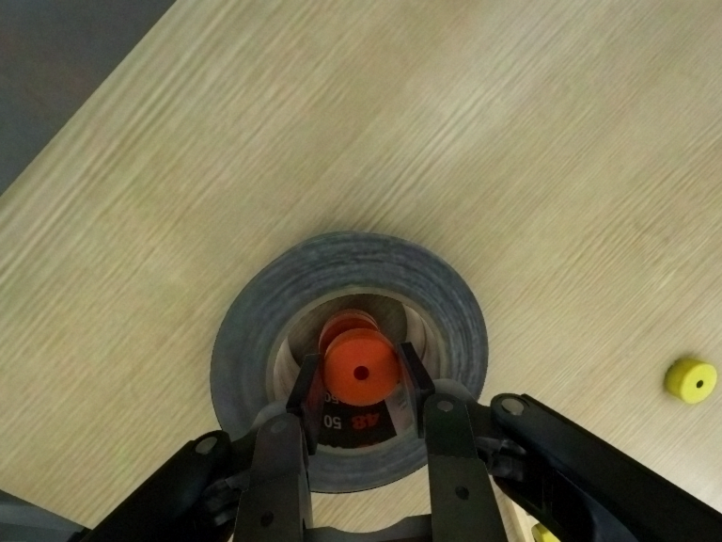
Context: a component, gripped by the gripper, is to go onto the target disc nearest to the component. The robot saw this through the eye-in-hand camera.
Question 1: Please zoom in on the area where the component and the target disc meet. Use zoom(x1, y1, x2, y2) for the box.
zoom(310, 280, 430, 400)
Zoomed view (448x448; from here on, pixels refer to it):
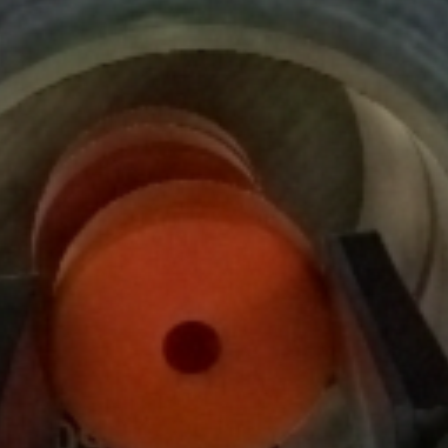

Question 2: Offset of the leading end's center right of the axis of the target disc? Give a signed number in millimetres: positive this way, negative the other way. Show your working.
Leading end at (189, 303), target disc at (157, 261)
Gap along the axis ≈ 11.9 mm
Pushed straight on, it lands at (177, 260)
Its miss has a component of 19.2 px right
Scale that way ≈ 6.76 px/mm
Offset = 19.2 / 6.76 = 2.8 mm
Answer: 2.8

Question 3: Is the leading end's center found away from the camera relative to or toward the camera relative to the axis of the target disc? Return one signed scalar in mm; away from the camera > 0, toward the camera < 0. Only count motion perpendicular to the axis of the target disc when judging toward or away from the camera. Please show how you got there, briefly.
Leading end at (189, 303), target disc at (157, 261)
Gap along the axis ≈ 11.9 mm
Pushed straight on, it lands at (177, 260)
Its miss has a component of 4.8 px away from the camera
Scale that way ≈ 6.14 px/mm
Offset = 4.8 / 6.14 = 0.8 mm
Answer: 0.8
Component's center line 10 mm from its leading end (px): (191, 346)
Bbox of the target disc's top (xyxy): [34, 146, 274, 372]
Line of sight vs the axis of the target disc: 29 degrees
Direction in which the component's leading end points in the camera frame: [-0.02, -0.19, 0.98]
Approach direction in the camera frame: [-0.16, -0.18, 0.97]
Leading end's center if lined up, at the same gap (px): (168, 304)
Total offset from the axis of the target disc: 2.9 mm
